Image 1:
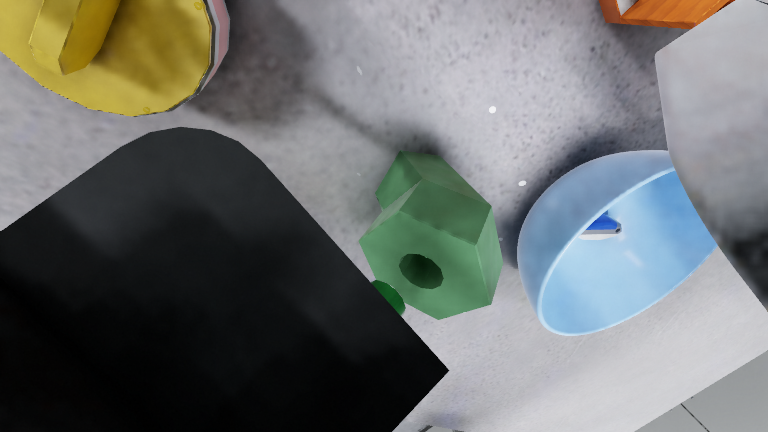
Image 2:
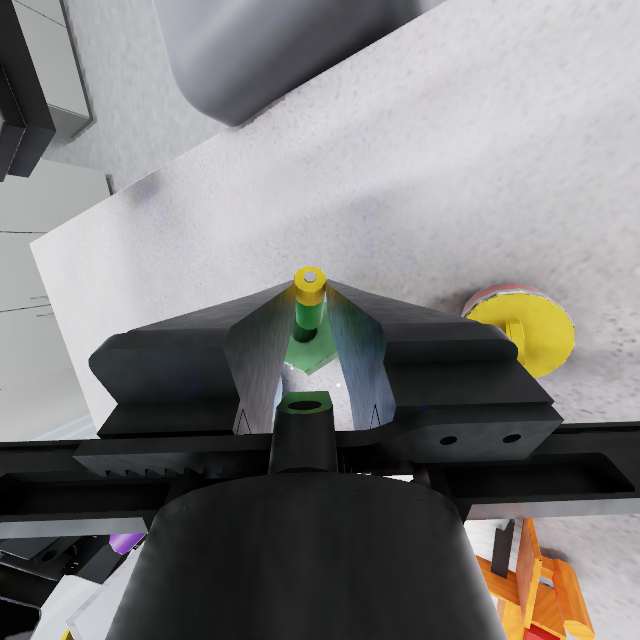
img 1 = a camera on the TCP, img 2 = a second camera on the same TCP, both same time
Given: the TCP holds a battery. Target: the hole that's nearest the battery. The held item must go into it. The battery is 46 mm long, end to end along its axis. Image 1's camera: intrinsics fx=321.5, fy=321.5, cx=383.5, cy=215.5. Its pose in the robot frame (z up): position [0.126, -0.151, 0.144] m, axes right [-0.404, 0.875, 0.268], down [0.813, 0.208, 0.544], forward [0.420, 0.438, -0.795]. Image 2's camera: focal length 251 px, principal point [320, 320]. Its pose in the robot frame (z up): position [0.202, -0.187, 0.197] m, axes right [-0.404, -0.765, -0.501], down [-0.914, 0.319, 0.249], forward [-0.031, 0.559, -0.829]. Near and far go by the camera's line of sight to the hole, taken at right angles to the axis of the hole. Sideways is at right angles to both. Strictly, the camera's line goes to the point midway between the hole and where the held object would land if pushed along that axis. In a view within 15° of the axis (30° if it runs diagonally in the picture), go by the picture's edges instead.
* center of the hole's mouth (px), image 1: [420, 271]
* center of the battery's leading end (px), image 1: [389, 295]
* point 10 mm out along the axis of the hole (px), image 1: [411, 289]
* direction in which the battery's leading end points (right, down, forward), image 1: [0.60, -0.53, 0.60]
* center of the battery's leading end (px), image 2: [309, 318]
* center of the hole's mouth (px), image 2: [303, 329]
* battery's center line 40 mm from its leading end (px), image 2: [309, 283]
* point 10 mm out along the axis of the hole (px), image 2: [301, 325]
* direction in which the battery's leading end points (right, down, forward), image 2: [-0.05, 0.45, 0.89]
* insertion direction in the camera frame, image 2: [0.07, 0.32, 0.95]
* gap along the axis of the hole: 18 mm
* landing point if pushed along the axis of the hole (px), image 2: [311, 327]
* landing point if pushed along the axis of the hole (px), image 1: [408, 263]

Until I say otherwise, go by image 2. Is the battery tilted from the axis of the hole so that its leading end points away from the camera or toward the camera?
toward

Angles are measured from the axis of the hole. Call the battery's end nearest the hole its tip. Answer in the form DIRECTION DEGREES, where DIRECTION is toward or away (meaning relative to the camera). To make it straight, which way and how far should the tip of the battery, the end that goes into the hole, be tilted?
away 6

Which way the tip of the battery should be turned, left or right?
It should be turned to the right.

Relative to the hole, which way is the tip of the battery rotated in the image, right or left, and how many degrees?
Left, 9 degrees

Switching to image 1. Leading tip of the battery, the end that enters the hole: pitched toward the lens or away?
Toward the lens

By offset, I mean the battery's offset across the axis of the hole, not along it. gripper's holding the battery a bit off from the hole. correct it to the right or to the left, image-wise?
to the right

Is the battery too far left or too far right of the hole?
left

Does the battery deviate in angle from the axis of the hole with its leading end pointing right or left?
right

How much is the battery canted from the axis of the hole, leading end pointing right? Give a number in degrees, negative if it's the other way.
10
